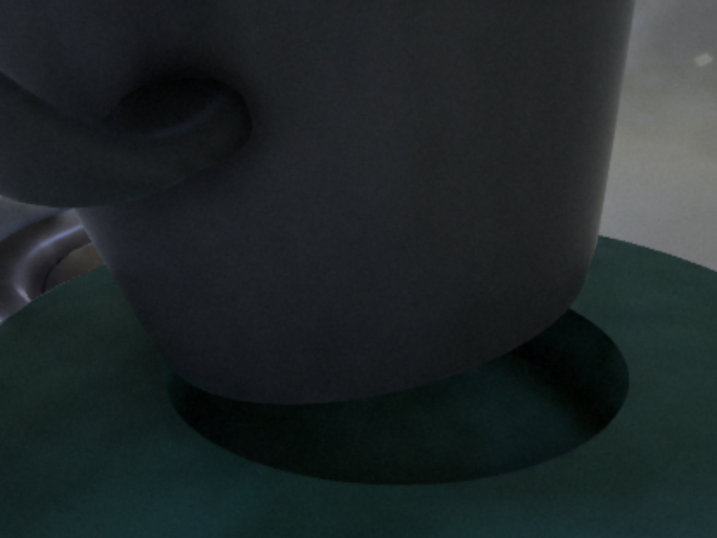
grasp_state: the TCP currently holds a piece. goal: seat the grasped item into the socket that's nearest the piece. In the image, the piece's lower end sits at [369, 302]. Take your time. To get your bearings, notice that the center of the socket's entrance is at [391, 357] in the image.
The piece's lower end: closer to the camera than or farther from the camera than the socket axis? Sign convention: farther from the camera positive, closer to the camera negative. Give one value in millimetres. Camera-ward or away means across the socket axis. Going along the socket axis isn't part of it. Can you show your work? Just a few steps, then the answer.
Bottom at [369, 302], socket at [391, 357]
Gap along the axis ≈ 7.5 mm
Pushed straight in, it lands at [368, 351]
Its miss has a component of 6.1 px farther from the camera
Scale that way ≈ 3.22 px/mm
Offset = 6.1 / 3.22 = 1.9 mm
Answer: +1.9
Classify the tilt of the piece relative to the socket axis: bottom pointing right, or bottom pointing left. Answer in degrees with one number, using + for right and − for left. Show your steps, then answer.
Bottom at [369, 302]
30 mm back along its center line: [324, 70]
If it were straight, that would be at [372, 64]
The difference has a component of 48.7 px left
At about 8.44 px/mm, that's 48.7 / 8.44 = 5.8 mm
Its back end leans asin(5.8 / 30) = 11° that way, so its bottom points right
Answer: +11
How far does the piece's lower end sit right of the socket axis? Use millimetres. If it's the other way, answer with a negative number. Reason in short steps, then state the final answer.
Bottom at [369, 302], socket at [391, 357]
Gap along the axis ≈ 7.5 mm
Pushed straight in, it lands at [368, 351]
Its miss has a component of 22.6 px left
Scale that way ≈ 7.2 px/mm
Offset = 22.6 / 7.2 = 3.1 mm
Answer: -3.1
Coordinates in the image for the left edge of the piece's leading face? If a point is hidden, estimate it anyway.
[171, 337]
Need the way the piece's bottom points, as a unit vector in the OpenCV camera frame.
[0.23, 0.81, 0.55]
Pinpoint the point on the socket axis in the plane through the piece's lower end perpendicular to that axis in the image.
[392, 307]
